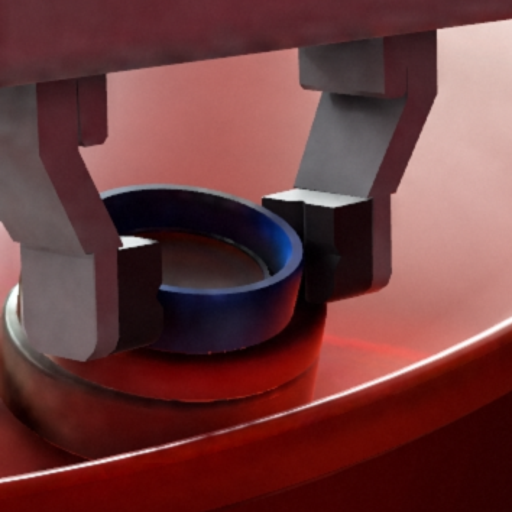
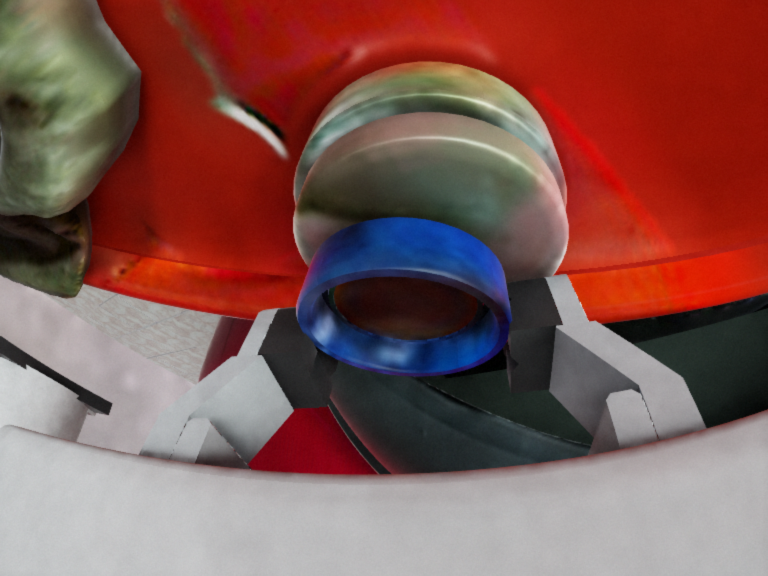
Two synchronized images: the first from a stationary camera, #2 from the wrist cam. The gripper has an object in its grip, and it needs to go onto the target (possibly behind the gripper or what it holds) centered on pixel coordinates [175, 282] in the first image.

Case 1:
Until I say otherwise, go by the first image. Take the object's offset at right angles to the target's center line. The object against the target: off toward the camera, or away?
toward the camera

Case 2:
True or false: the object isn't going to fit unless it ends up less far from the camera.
False

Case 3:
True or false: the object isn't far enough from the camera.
True

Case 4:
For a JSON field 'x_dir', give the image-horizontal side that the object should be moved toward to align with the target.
left
